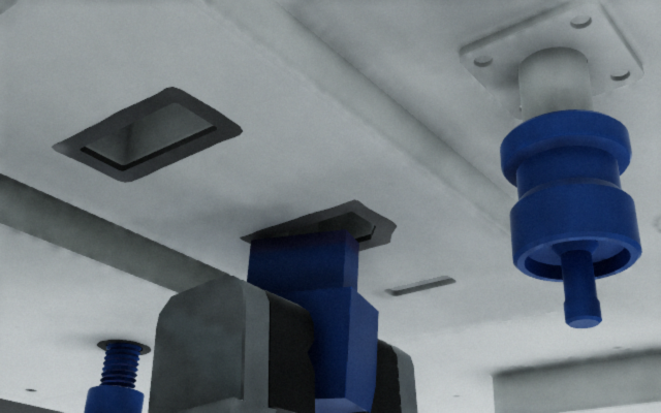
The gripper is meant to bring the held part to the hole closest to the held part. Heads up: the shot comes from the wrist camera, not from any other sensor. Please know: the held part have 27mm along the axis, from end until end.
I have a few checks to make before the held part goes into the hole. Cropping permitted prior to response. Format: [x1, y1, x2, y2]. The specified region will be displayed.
[230, 140, 450, 360]
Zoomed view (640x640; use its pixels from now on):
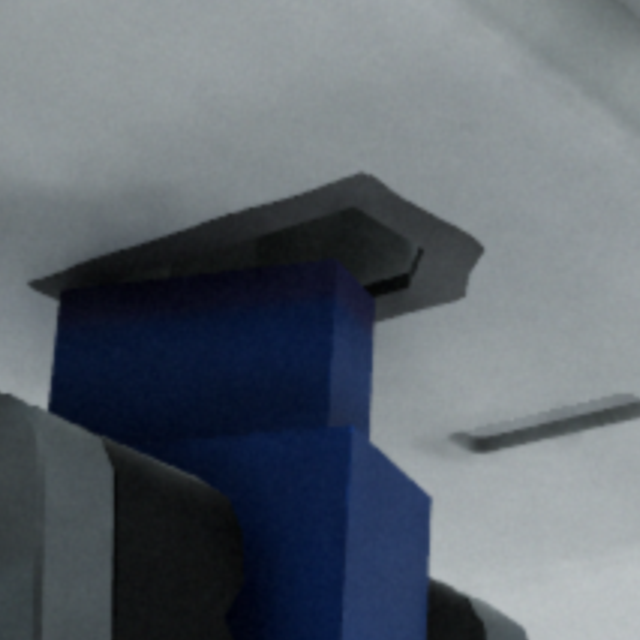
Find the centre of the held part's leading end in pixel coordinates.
(224, 301)
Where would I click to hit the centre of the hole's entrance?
(274, 280)
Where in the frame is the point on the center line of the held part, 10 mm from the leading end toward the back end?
(211, 470)
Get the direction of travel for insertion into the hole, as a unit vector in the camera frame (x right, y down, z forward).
[0.03, -0.89, 0.45]
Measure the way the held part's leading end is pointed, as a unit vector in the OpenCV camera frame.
[0.06, -0.90, 0.43]
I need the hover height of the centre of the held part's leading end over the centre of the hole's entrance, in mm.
0.6 mm
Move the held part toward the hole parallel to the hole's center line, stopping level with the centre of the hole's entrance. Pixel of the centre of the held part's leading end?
(224, 291)
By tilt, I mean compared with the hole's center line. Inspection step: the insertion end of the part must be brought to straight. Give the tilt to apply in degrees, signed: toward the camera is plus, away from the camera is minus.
-2°
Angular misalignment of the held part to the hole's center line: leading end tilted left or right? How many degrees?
Right, 1°
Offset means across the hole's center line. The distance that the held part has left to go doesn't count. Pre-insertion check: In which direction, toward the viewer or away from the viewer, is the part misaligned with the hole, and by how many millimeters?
Away from the viewer, 1.9 mm
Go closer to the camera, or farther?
Closer.
